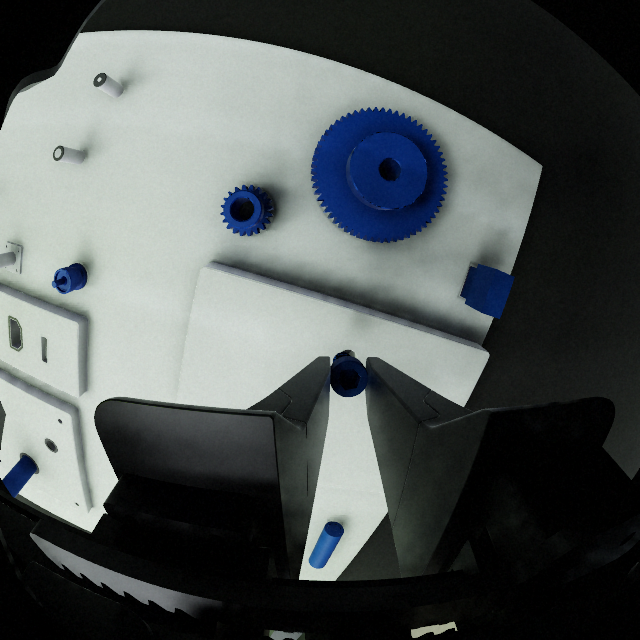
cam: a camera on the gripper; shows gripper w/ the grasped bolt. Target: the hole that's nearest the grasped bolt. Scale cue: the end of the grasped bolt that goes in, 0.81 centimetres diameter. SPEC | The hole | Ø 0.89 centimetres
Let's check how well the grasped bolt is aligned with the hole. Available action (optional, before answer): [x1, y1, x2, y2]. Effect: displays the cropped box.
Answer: [260, 320, 380, 440]
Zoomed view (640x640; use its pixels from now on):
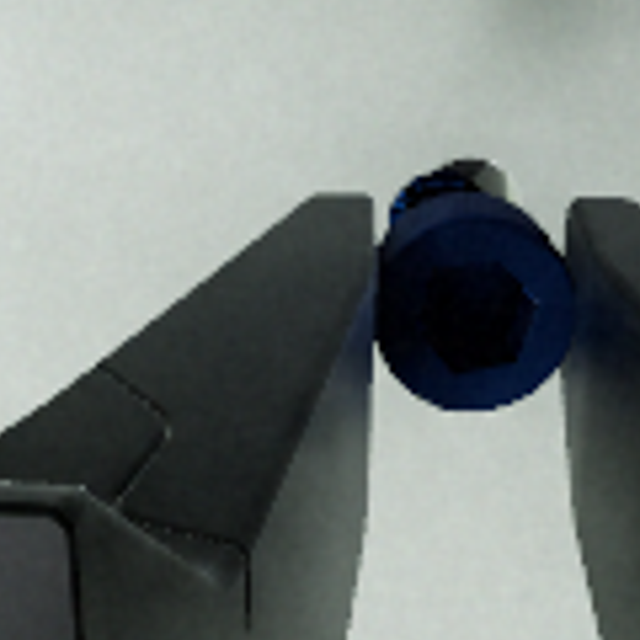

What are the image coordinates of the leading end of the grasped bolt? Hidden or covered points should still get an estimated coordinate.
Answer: (439, 221)

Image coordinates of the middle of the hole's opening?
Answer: (467, 206)

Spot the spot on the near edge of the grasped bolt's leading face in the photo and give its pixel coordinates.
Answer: (421, 171)

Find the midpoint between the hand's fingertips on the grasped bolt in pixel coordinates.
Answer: (463, 274)

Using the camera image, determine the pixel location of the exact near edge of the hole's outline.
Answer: (451, 162)

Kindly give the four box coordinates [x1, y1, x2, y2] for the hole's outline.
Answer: [416, 159, 517, 253]

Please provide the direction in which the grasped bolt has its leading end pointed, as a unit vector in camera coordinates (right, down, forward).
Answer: [-0.01, -0.08, 1.00]

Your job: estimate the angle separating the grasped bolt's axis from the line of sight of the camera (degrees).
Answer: 13

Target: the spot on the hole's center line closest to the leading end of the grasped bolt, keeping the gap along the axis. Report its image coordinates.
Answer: (497, 288)

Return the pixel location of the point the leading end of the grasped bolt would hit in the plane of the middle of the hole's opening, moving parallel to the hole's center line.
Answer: (414, 143)

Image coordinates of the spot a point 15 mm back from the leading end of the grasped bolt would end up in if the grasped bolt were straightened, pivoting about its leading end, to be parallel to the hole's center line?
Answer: (469, 311)

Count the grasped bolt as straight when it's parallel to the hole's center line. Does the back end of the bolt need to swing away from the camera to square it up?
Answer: Yes

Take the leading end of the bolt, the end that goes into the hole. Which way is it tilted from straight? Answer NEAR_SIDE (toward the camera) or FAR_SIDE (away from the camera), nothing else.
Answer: FAR_SIDE

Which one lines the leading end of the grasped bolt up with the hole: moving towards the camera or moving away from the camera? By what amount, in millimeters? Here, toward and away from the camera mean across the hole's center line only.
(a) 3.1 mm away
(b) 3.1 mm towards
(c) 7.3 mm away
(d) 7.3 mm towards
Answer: c

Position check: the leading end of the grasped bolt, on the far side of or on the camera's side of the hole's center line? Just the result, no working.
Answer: camera's side
